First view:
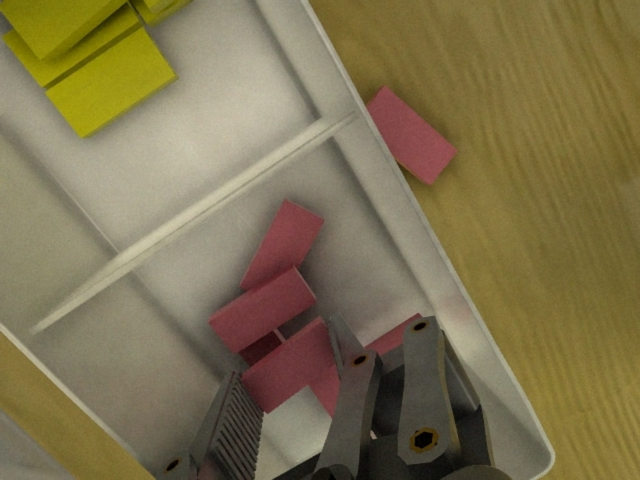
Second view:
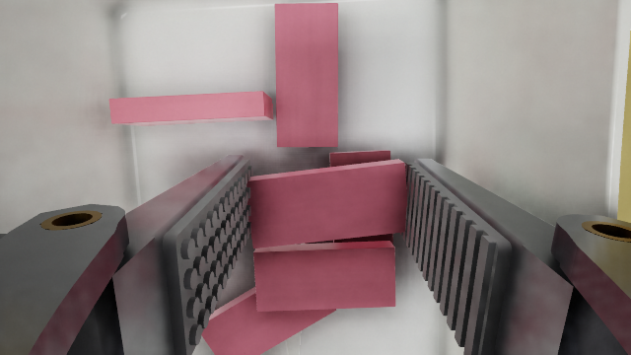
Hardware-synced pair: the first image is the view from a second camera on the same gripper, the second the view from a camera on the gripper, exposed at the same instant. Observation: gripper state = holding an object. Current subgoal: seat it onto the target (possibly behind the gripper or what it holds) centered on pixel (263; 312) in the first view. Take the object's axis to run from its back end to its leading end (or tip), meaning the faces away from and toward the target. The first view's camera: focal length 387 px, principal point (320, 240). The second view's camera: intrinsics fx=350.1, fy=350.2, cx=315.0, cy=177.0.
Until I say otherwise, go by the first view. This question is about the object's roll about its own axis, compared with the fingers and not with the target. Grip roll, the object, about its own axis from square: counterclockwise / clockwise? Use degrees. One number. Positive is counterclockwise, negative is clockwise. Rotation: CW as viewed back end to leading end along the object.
8.0
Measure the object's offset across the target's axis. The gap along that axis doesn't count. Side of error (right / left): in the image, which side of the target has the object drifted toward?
Right
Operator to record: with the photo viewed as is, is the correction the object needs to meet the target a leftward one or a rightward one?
Leftward
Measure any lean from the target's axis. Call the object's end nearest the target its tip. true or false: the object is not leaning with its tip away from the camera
false
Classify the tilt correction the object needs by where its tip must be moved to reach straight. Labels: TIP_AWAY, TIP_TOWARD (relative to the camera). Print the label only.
TIP_TOWARD
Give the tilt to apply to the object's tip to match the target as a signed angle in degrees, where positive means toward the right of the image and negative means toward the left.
-1.9°
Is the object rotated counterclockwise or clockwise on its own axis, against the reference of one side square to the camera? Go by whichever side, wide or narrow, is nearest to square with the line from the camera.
Counterclockwise
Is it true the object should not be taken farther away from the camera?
Yes
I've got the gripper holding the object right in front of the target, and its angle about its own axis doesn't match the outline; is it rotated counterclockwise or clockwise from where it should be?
It's rotated 4.6° counterclockwise from where it should be.
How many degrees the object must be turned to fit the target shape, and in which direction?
4.6° clockwise
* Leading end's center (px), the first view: (293, 360)
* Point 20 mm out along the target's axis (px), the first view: (262, 334)
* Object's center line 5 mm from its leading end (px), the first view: (293, 366)
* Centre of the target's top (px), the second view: (325, 279)
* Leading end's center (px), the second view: (326, 200)
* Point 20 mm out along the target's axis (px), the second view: (326, 310)
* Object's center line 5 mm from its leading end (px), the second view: (326, 204)
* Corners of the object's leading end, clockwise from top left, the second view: (247, 176), (399, 158), (404, 223), (257, 239)
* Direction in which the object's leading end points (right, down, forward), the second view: [0.01, -0.19, 0.98]
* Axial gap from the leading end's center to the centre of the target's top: 3.8 mm
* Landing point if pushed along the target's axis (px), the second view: (326, 198)
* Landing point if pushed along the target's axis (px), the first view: (292, 356)
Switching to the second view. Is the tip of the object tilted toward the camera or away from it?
toward
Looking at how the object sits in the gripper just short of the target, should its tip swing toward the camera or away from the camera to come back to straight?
Its tip should swing 4.7° away from the camera.
